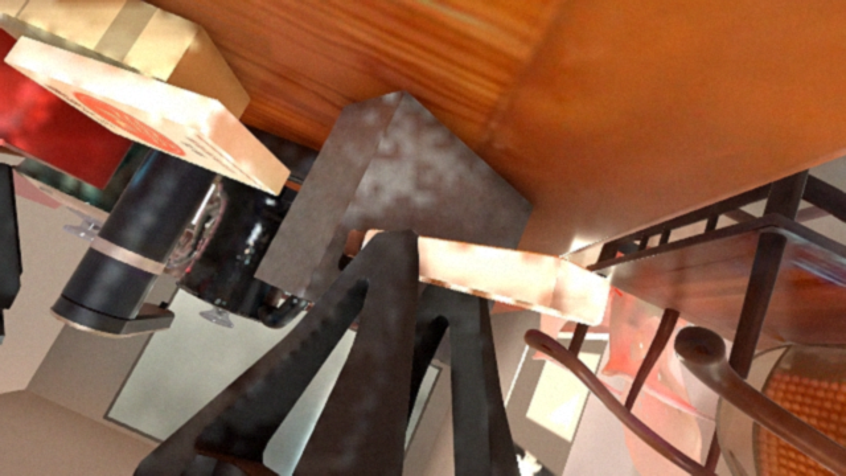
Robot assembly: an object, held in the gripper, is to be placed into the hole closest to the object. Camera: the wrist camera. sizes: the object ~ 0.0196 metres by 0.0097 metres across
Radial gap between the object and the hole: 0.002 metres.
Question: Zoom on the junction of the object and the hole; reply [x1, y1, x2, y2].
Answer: [230, 40, 590, 400]
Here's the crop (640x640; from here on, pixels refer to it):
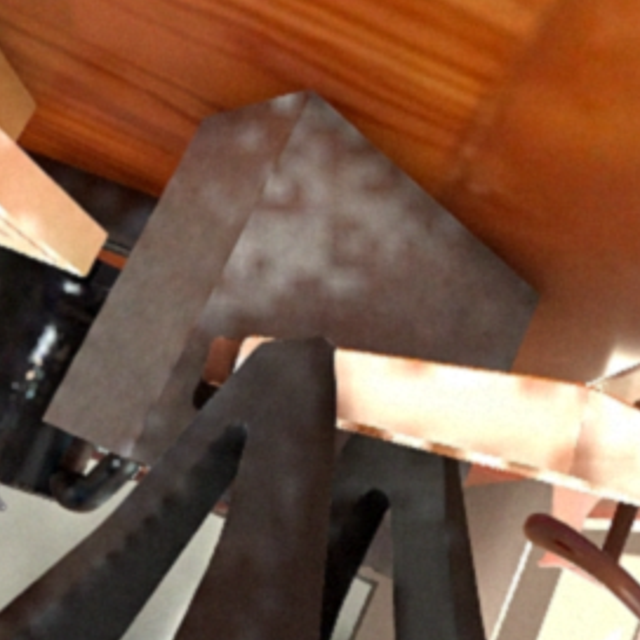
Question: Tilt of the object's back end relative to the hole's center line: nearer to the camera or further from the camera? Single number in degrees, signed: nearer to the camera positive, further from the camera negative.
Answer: -1
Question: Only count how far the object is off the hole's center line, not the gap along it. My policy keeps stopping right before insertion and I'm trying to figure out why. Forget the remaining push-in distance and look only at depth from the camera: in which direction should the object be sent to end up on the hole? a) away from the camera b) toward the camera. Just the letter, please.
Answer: a
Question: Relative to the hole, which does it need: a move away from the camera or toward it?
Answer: away
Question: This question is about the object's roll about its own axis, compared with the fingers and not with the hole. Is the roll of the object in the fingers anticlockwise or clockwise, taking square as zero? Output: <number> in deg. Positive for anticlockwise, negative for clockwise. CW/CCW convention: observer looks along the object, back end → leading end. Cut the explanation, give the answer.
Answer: +11
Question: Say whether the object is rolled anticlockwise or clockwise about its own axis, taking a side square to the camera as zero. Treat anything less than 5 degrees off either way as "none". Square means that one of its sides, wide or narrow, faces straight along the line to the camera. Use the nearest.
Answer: Clockwise
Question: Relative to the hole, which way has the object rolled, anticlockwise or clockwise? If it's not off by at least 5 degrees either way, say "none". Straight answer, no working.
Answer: Anticlockwise
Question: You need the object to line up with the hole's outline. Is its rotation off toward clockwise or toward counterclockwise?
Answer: It's off toward counterclockwise.
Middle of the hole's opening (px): (257, 397)
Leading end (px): (248, 372)
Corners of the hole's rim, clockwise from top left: (223, 332), (320, 391), (289, 458), (187, 405)
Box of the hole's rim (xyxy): [187, 332, 320, 458]
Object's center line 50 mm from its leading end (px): (469, 417)
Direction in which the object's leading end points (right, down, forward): [-0.63, -0.09, 0.77]
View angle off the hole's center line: 33 degrees
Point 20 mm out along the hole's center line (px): (325, 414)
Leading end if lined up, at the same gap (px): (270, 400)
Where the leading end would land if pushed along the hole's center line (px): (236, 369)
